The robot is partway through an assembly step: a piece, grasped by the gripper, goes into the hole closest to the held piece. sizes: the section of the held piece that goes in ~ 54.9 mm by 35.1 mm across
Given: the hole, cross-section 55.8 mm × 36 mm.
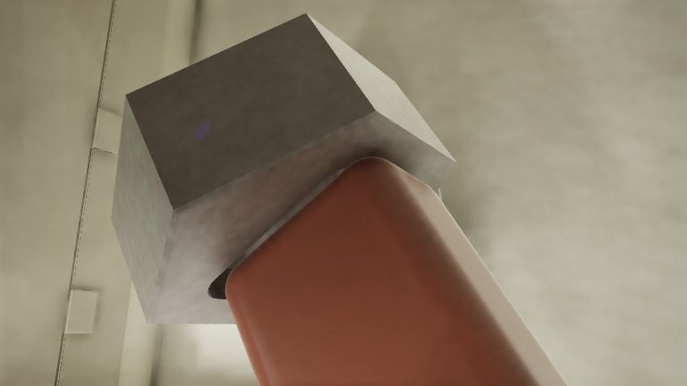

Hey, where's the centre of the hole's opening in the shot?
[309, 241]
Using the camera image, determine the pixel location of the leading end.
[322, 225]
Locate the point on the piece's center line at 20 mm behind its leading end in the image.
[355, 288]
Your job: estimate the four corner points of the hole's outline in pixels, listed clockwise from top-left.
[194, 297], [348, 157], [415, 189], [281, 302]
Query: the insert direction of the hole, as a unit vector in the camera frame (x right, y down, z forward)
[-0.46, -0.75, 0.48]
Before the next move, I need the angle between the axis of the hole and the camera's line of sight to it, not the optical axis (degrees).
64°
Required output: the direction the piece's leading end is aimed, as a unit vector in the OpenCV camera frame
[-0.42, -0.73, 0.53]
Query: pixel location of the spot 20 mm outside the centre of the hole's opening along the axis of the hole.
[343, 303]
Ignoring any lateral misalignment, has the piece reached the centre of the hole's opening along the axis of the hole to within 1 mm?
yes
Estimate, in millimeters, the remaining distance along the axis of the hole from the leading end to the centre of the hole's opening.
0.8 mm
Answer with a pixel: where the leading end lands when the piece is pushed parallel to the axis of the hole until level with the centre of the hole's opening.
[320, 222]
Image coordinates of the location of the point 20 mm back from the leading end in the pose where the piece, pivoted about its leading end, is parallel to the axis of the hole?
[358, 288]
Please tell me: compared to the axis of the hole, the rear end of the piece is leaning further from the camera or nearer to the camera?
nearer
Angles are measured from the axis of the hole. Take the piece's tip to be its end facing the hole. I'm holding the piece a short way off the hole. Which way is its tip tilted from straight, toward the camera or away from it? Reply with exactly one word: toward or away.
away
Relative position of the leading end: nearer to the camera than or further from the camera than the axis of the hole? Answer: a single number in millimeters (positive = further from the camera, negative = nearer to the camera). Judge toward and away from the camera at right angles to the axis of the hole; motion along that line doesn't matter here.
-6.3
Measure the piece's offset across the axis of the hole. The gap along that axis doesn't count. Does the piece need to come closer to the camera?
No.
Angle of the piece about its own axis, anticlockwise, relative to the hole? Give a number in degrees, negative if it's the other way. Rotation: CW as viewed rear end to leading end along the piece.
-1
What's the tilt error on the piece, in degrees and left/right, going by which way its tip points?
2° right
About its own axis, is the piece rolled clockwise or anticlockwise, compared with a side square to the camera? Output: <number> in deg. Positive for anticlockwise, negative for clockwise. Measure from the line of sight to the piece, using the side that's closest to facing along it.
25
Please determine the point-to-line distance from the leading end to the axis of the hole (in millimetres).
8.0 mm
